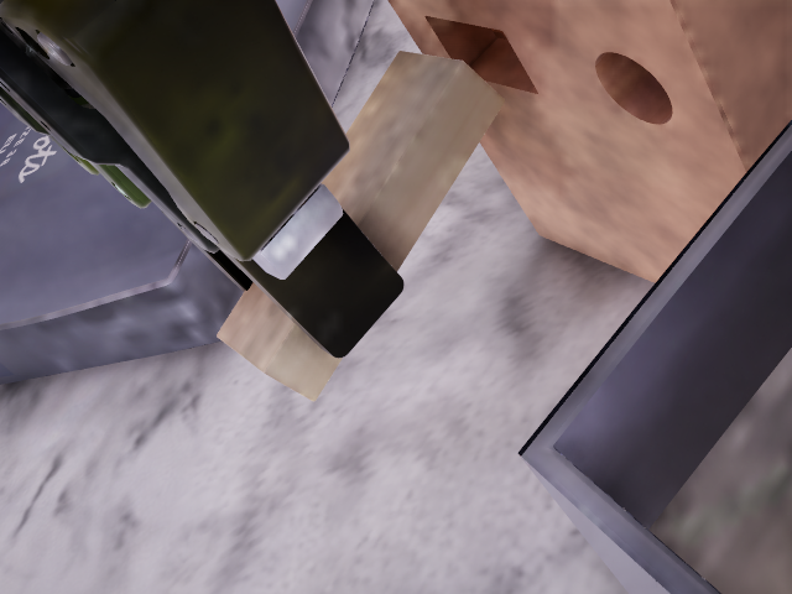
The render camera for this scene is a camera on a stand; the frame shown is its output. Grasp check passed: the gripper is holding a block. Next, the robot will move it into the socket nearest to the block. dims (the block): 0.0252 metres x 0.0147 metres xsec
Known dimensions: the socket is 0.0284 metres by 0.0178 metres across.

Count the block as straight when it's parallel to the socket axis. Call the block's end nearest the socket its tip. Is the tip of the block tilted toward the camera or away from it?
toward
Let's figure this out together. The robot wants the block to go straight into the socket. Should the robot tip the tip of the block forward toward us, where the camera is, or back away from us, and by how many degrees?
Back away from us, 6 degrees.
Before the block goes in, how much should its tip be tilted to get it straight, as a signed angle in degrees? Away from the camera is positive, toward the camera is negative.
+6°
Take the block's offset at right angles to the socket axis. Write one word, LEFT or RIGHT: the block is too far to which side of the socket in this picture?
LEFT
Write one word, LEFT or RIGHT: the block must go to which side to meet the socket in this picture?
RIGHT
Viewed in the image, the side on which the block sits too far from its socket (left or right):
Left
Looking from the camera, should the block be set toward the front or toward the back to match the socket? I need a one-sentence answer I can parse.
It should be set toward the back.
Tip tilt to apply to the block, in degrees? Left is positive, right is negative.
-11°
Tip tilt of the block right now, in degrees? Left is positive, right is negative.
+11°
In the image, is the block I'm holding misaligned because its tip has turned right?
No
